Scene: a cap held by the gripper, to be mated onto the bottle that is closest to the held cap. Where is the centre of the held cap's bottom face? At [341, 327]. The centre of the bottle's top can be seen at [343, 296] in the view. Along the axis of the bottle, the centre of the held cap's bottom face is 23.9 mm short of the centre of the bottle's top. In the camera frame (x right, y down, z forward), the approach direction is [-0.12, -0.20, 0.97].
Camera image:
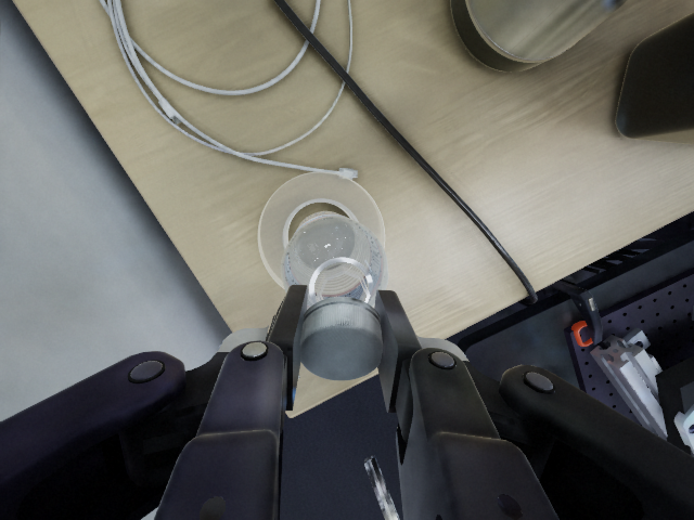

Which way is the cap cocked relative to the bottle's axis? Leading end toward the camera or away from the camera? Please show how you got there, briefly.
If it were straight, the cap would be seen about 26° from end-on
It's seen about 46° from end-on
Its back end leans 46 - 26 = 20° away from the camera, so its leading end points toward the camera
=> toward

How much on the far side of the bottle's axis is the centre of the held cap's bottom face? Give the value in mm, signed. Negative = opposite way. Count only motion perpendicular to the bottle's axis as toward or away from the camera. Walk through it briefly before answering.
Leading end at [341, 327], bottle at [343, 296]
Gap along the axis ≈ 23.9 mm
Pushed straight on, it lands at [335, 303]
Its miss has a component of 4.6 px away from the camera
Scale that way ≈ 2.16 px/mm
Offset = 4.6 / 2.16 = 2.1 mm
=> +2.1

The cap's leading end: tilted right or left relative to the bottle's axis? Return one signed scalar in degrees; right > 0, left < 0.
+10

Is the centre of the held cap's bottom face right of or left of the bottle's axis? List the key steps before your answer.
Leading end at [341, 327], bottle at [343, 296]
Gap along the axis ≈ 23.9 mm
Pushed straight on, it lands at [335, 303]
Its miss has a component of 9.7 px left
Scale that way ≈ 2.29 px/mm
Offset = 9.7 / 2.29 = 4.2 mm
=> left

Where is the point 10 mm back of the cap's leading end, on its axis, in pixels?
[341, 350]

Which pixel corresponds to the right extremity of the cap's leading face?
[381, 321]

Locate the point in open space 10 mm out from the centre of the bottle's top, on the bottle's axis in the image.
[346, 304]

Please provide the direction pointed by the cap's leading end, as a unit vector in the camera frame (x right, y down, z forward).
[-0.02, -0.53, 0.85]

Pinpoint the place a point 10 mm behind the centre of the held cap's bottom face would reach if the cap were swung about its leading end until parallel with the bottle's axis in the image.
[344, 341]

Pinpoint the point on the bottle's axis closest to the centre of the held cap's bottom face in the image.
[351, 318]
